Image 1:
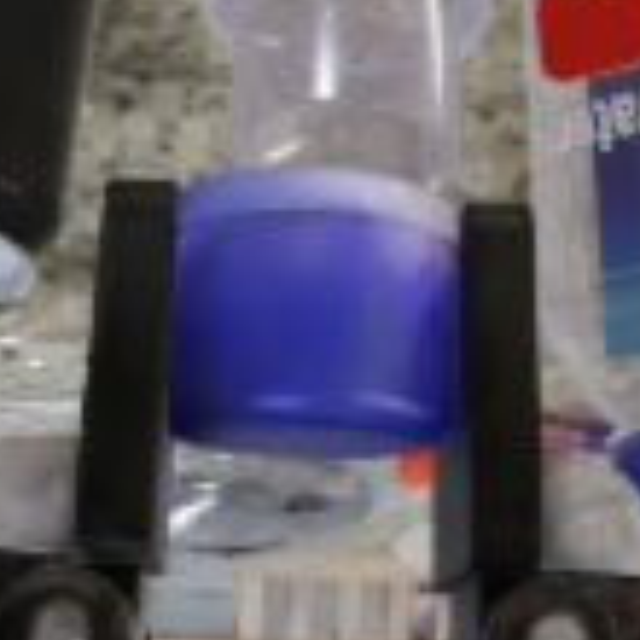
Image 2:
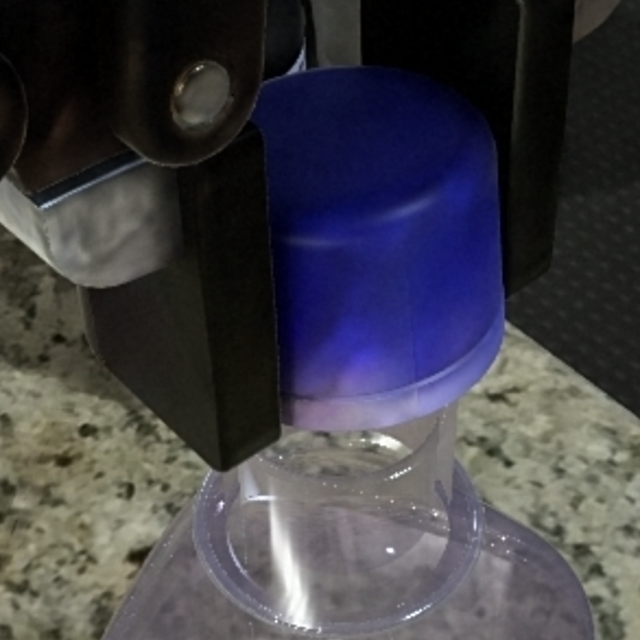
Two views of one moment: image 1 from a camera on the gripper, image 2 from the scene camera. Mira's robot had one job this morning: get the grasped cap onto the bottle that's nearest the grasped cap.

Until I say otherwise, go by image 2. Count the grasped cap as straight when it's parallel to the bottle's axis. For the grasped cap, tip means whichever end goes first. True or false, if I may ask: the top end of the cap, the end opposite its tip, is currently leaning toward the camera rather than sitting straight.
False
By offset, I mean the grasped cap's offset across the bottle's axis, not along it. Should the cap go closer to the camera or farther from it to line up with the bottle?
Closer
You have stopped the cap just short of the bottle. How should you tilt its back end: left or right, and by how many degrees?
Right, 5°
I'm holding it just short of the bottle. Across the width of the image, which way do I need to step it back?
To the left.
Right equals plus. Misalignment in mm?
2 mm
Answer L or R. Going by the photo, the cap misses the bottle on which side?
R
